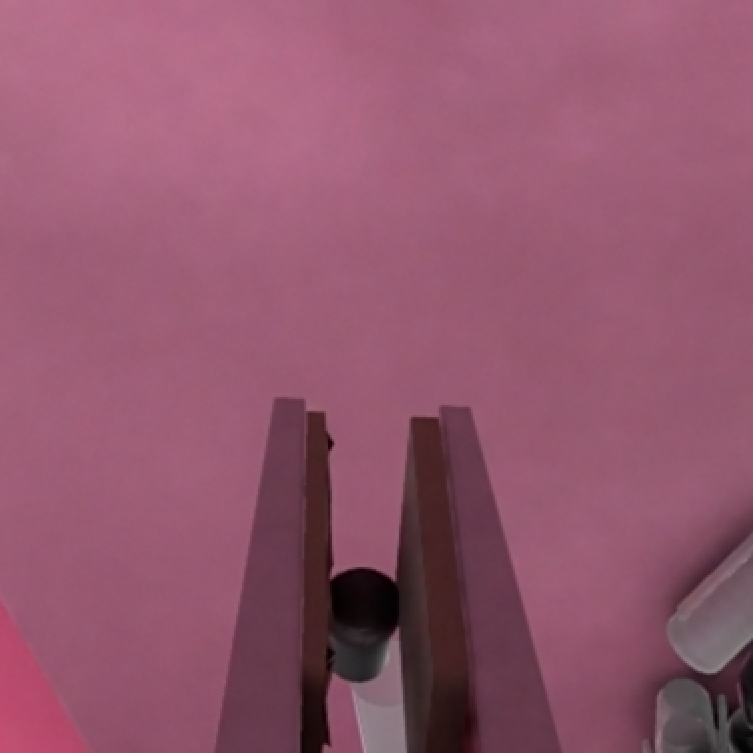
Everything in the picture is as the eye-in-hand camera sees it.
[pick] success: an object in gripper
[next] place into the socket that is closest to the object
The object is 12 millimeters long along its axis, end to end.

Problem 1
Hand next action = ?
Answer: Swing the object's back end 8 deg left and 13 deg to the far side, pivoting on its leading end. Move the object 3.4 mm right and 0.9 mm to the near side. Then guide it straight in.

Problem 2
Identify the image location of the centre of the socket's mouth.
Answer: (391, 673)

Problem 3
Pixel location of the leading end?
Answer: (357, 654)

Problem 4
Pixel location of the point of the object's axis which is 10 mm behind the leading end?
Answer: (361, 606)

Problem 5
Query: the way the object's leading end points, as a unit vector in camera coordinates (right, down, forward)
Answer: [-0.04, 0.68, 0.74]

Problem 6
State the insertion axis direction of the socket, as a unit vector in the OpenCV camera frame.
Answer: [0.13, 0.81, 0.57]

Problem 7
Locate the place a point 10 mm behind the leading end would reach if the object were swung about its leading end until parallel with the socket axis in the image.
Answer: (344, 591)

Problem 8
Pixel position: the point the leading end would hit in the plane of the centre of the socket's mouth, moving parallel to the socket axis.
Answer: (360, 673)
